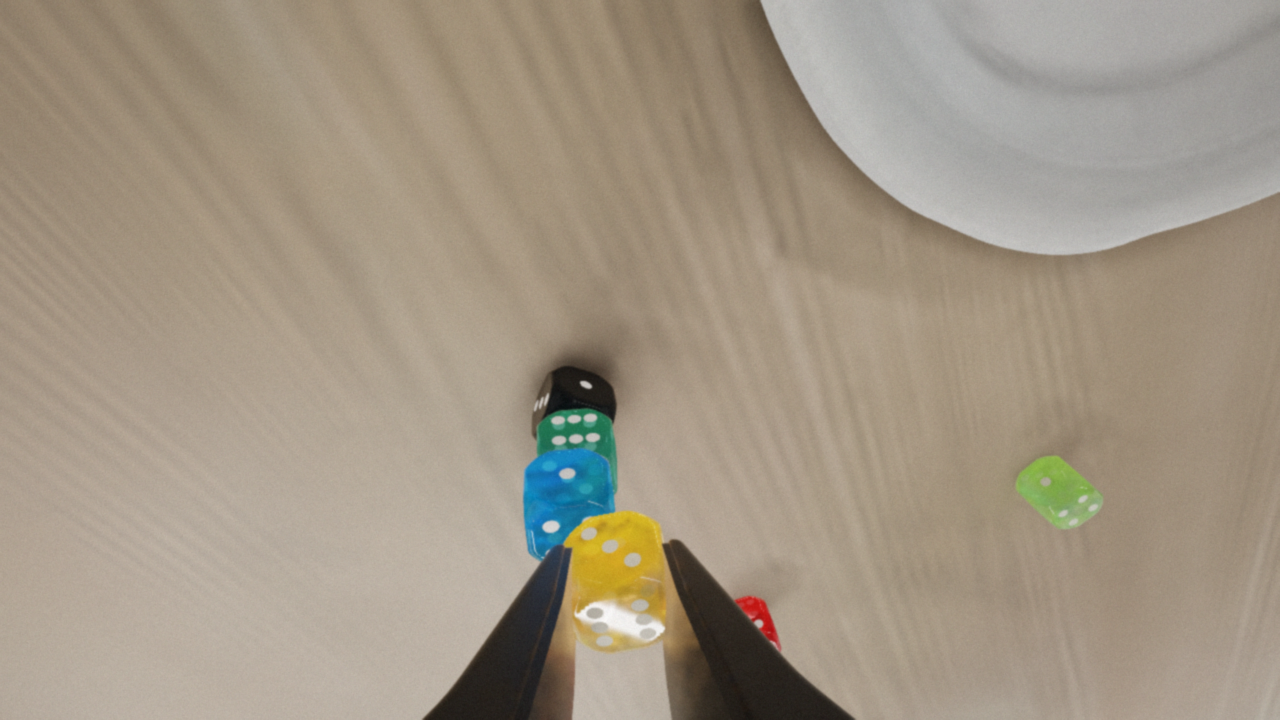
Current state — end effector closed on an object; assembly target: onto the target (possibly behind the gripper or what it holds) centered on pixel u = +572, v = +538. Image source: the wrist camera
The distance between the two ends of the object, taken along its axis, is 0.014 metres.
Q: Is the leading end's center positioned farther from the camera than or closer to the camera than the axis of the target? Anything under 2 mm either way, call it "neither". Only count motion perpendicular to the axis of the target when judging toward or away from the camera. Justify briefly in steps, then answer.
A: Leading end at (618, 542), target at (572, 538)
Gap along the axis ≈ 2.2 mm
Pushed straight on, it lands at (616, 531)
Its miss has a component of 0.6 px closer to the camera
Scale that way ≈ 4.56 px/mm
Offset = 0.6 / 4.56 = 0.1 mm
Final answer: neither
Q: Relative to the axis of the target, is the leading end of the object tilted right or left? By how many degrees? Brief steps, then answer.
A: Leading end at (618, 542)
10 mm back along its center line: (620, 597)
If it were straight, that would be at (627, 597)
The difference has a component of 6.3 px left
At about 7.27 px/mm, that's 6.3 / 7.27 = 0.9 mm
Its tail end leans asin(0.9 / 10) = 5° that way, so its leading end points right
Final answer: 5° right
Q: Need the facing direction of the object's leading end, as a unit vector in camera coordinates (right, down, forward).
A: [-0.06, -0.50, 0.86]
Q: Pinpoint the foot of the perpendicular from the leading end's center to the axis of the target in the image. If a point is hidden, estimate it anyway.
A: (572, 549)
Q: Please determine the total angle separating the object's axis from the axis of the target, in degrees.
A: 5
